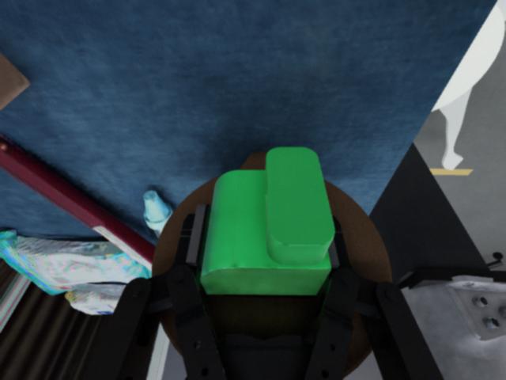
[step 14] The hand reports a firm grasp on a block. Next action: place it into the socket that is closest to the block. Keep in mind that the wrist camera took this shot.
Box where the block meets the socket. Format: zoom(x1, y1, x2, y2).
zoom(110, 110, 360, 360)
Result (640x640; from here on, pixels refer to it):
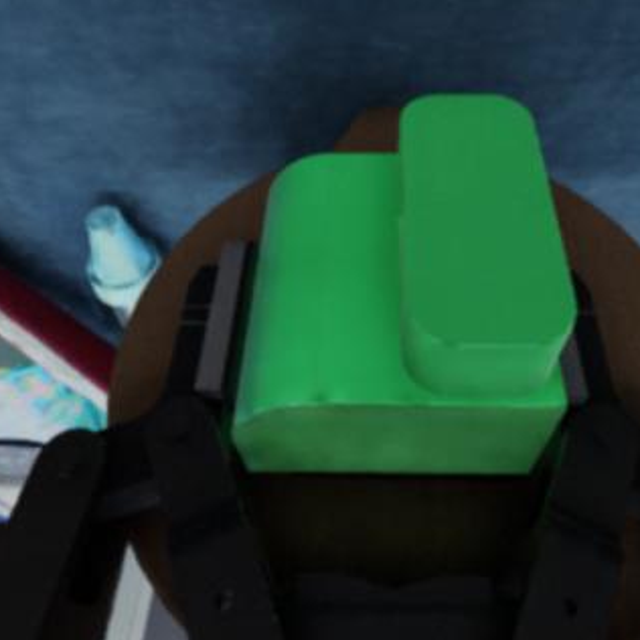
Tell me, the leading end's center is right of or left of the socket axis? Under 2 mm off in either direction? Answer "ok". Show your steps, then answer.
Leading end at (386, 345), socket at (408, 349)
Gap along the axis ≈ 2.1 mm
Pushed straight in, it lands at (386, 349)
Its miss has a component of 21.5 px left
Scale that way ≈ 3.95 px/mm
Offset = 21.5 / 3.95 = 5.4 mm
=> Left
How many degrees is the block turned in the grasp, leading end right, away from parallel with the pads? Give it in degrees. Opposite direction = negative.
1
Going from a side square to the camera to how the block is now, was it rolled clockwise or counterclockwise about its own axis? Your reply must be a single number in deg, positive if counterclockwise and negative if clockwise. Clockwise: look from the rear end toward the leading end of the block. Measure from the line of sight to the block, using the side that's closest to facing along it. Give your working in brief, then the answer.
Across its leading end, its midline runs from (264, 344) to (510, 346)
Square to the camera, that would run from (264, 341) to (510, 348)
So it's rolled about 1° counterclockwise
=> 1
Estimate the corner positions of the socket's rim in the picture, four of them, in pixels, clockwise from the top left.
(298, 247), (516, 250), (552, 483), (270, 475)
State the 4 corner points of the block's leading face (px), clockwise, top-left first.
(277, 245), (495, 246), (529, 475), (247, 471)
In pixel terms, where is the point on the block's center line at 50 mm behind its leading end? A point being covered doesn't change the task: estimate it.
(389, 220)
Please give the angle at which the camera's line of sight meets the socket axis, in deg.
26°
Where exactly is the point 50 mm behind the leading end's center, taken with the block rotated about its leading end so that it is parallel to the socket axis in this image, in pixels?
(388, 222)
